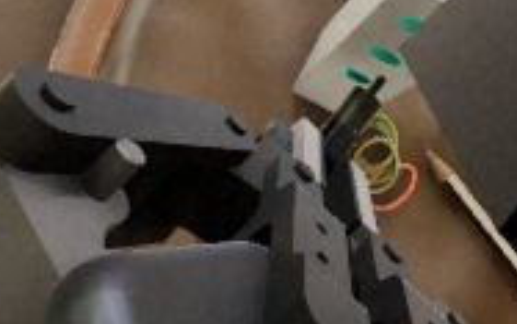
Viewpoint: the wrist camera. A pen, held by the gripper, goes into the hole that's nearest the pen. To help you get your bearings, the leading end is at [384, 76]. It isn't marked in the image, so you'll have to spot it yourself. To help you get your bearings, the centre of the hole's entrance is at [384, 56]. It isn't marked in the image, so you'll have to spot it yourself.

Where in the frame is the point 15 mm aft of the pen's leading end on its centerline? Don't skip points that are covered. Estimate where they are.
[351, 118]
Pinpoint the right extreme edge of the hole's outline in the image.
[400, 63]
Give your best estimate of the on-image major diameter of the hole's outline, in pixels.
35
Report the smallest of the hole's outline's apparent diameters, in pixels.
11
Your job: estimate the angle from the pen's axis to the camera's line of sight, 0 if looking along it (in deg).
73
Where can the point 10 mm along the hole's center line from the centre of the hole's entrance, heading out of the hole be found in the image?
[370, 87]
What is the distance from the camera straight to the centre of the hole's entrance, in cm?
20.5 cm
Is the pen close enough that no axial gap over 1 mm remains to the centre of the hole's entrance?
no
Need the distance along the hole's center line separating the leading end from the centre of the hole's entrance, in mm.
6.0
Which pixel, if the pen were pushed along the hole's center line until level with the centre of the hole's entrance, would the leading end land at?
[392, 58]
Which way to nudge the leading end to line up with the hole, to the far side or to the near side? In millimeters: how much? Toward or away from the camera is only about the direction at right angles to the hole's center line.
Can't tell exactly from this view: probably between 3.0 mm to the near side and 8.0 mm to the far side. A closer look or another angle would help.
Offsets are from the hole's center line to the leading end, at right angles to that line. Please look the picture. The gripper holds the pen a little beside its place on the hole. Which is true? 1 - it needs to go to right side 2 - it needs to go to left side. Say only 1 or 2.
2
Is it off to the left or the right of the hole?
right
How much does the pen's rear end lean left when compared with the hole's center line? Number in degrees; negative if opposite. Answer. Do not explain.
+13
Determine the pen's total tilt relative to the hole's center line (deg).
13
